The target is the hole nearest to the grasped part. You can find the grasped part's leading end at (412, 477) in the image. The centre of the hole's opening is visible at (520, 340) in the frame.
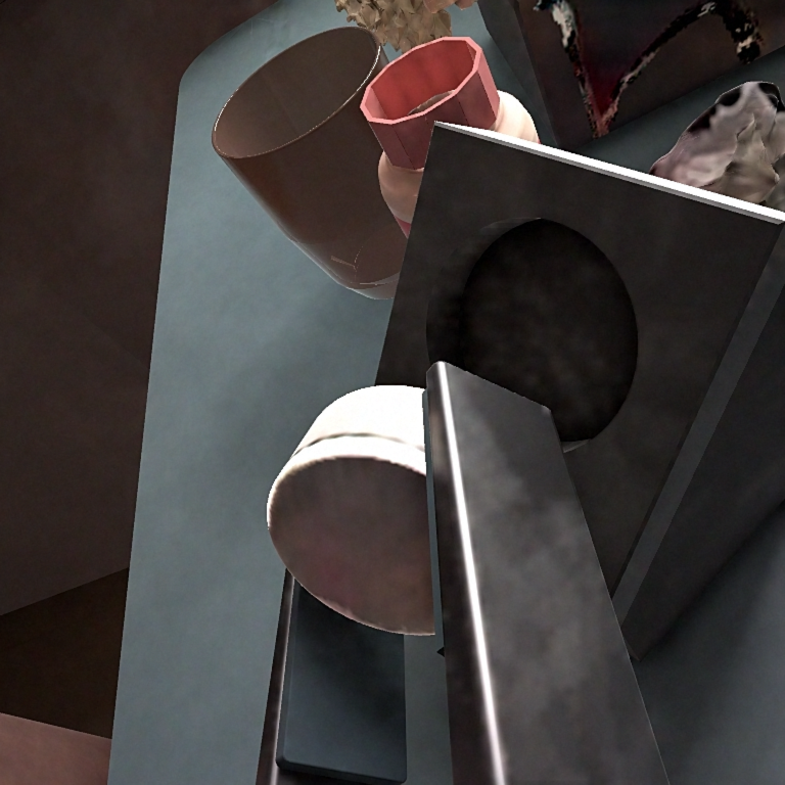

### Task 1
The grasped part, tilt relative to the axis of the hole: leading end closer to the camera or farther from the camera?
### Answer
farther

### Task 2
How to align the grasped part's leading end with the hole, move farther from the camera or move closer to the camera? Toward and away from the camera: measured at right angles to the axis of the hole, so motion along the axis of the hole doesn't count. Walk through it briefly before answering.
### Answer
Leading end at (412, 477), hole at (520, 340)
Gap along the axis ≈ 18.5 mm
Pushed straight in, it lands at (470, 452)
Its miss has a component of 85.0 px farther from the camera
Scale that way ≈ 4.27 px/mm
Offset = 85.0 / 4.27 = 19.9 mm
Final answer: closer
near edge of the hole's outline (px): (629, 295)
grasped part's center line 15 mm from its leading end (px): (388, 534)
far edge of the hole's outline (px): (434, 376)
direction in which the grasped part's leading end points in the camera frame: [0.29, -0.53, 0.80]
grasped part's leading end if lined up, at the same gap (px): (461, 355)
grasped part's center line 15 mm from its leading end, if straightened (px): (355, 502)
